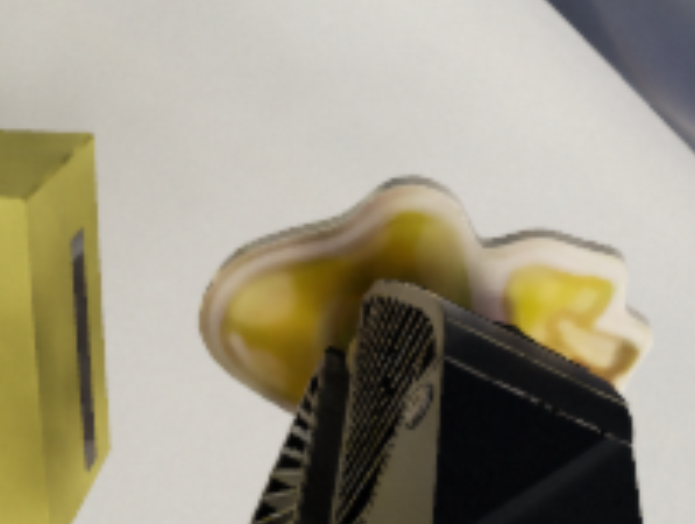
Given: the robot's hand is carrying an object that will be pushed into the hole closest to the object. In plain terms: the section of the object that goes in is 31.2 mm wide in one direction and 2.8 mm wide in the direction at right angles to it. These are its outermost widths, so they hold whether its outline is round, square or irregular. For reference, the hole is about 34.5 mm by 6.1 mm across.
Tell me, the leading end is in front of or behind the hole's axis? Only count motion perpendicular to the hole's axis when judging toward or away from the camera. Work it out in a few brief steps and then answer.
Leading end at (199, 320), hole at (84, 355)
Gap along the axis ≈ 20.1 mm
Pushed straight in, it lands at (71, 313)
Its miss has a component of 14.9 px toward the viewer
Scale that way ≈ 1.67 px/mm
Offset = 14.9 / 1.67 = 8.9 mm
Answer: In front
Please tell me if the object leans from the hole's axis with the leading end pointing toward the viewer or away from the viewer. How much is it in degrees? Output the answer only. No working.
Away, 2°
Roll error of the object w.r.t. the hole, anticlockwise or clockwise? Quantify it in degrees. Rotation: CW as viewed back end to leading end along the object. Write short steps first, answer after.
Across its leading end, its midline runs from (196, 288) to (202, 350)
Matched to the hole, that would run from (198, 284) to (201, 354)
So it's rolled about 12° anticlockwise
Answer: Anticlockwise, 12°
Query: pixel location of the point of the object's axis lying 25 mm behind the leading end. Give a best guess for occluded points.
(364, 327)
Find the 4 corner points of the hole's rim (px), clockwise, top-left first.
(83, 248), (94, 440), (85, 457), (73, 261)
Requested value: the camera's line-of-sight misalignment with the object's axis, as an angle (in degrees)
78°
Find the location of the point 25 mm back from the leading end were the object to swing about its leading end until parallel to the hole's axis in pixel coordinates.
(365, 326)
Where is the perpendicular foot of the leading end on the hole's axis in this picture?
(207, 362)
